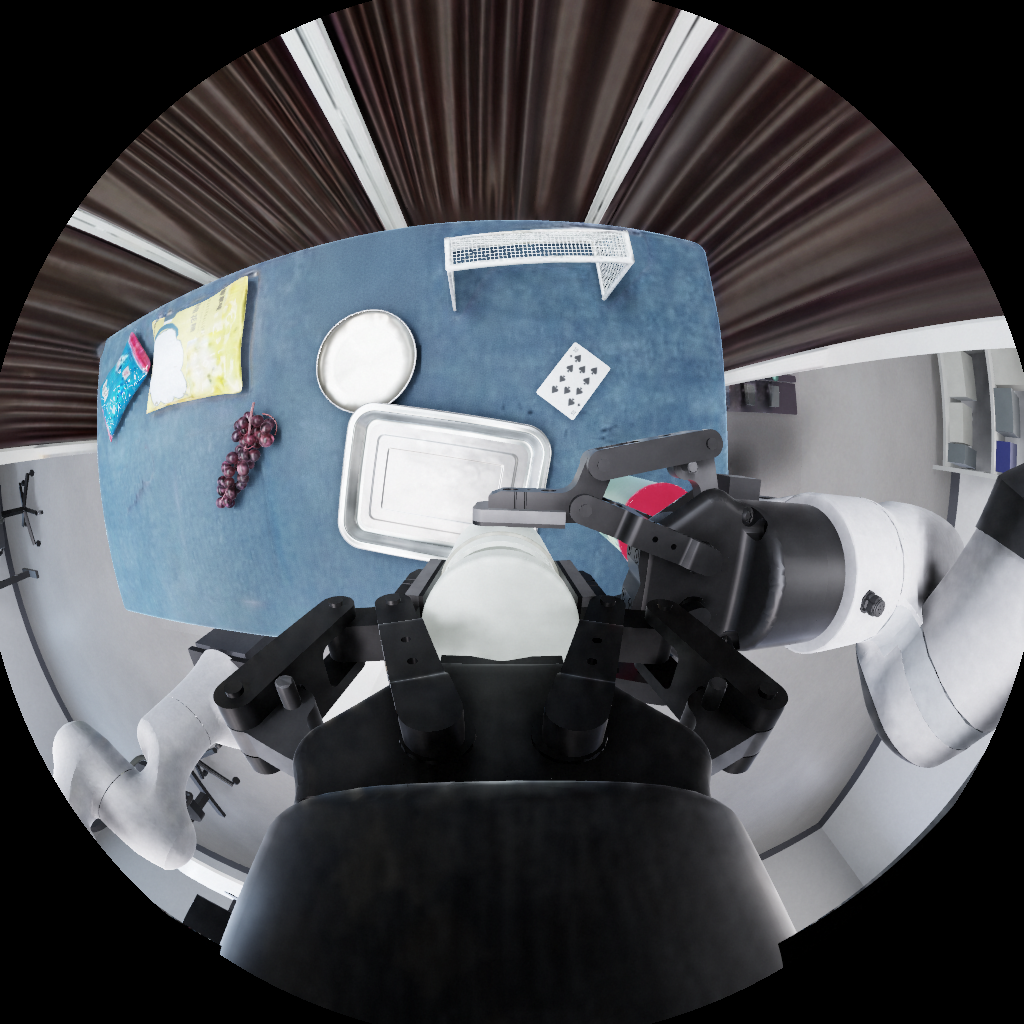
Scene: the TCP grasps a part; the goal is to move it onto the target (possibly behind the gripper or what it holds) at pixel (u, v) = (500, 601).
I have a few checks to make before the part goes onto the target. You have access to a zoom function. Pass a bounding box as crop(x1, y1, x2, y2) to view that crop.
crop(400, 460, 620, 680)
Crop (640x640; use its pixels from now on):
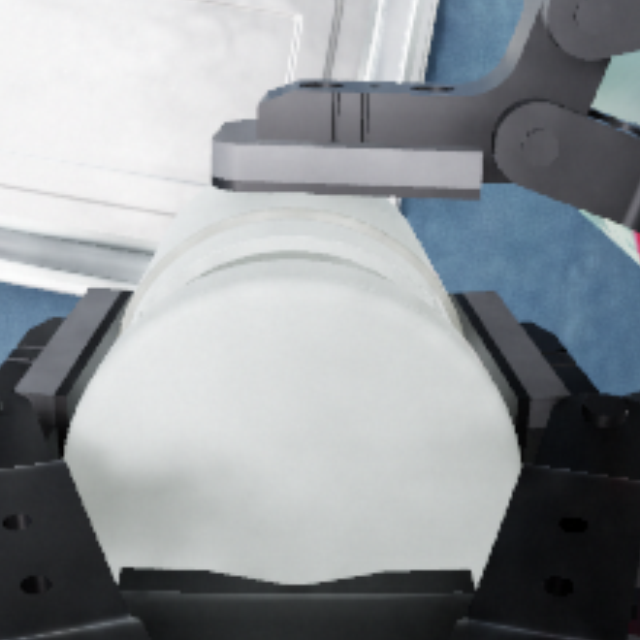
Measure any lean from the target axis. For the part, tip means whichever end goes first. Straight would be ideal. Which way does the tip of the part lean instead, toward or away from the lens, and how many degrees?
Away from the lens, 4.7°
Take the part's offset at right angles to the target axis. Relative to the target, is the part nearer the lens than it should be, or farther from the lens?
Farther
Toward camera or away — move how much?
5.7 mm toward the camera.
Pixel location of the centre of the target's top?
[291, 410]
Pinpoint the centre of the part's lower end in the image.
[291, 470]
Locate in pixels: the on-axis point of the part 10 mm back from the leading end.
[292, 504]
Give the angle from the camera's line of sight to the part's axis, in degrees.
22.9
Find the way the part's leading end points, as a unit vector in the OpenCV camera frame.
[-0.03, -0.10, 0.99]
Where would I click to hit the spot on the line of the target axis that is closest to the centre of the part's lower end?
[291, 428]
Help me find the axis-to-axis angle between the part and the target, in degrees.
4.7
